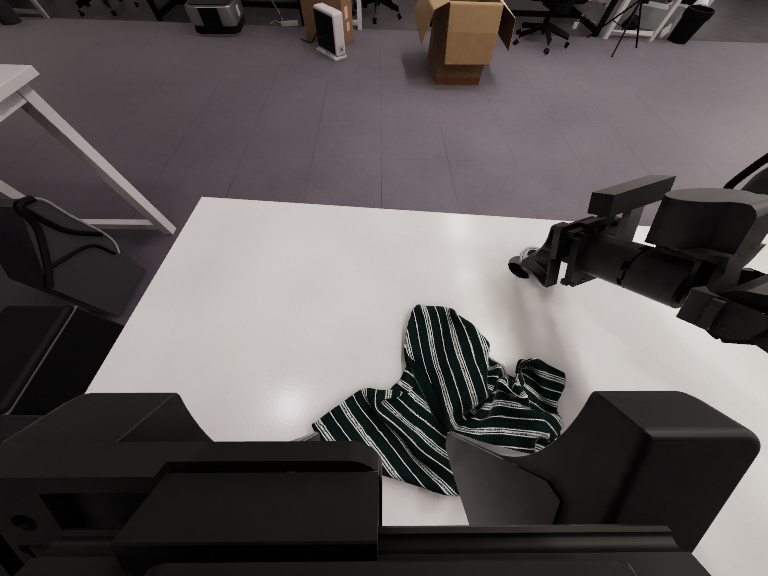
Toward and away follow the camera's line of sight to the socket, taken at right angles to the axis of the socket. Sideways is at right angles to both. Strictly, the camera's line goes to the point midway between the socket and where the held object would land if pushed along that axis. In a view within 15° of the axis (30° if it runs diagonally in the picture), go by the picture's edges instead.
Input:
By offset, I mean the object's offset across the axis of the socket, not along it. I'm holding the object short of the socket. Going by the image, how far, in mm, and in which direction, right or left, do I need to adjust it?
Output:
8.2 mm, left

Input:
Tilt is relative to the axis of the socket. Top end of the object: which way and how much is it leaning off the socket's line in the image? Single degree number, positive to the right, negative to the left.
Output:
6.7°

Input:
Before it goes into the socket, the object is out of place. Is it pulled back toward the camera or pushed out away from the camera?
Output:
Pushed out

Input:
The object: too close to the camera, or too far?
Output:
Too far

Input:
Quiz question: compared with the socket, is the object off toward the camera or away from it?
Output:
Away from it
